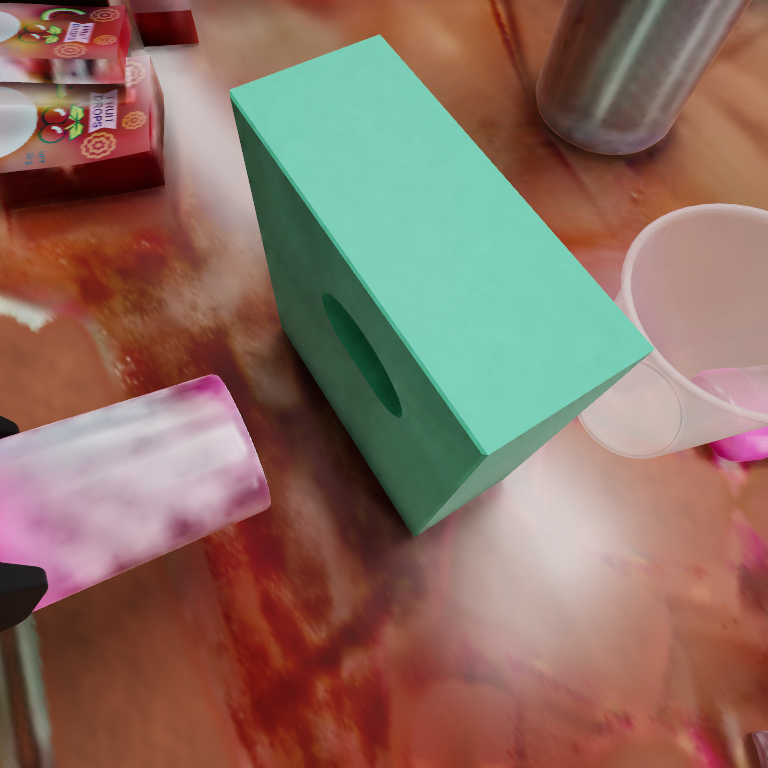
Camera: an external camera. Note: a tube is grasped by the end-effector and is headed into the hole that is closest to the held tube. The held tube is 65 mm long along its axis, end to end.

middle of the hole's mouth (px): (360, 351)
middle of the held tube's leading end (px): (243, 436)
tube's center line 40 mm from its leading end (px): (55, 506)
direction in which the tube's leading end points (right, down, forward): [0.86, -0.32, 0.40]
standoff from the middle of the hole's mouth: 32.7 mm
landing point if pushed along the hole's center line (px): (362, 370)

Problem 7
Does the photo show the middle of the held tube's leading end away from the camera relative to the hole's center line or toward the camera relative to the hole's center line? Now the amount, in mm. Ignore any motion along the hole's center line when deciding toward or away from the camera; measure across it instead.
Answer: away, 6.8 mm

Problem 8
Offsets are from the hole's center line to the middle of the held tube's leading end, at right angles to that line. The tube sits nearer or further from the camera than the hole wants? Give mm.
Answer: Further, 6.8 mm.

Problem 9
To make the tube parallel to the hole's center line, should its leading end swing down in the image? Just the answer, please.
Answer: no

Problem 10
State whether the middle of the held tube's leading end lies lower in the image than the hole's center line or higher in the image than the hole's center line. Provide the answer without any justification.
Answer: lower

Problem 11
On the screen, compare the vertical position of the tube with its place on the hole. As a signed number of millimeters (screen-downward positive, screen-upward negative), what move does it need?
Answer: -4.3 mm

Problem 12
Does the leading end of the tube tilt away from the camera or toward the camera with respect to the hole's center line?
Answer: away
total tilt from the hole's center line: 12 degrees
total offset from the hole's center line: 8.0 mm
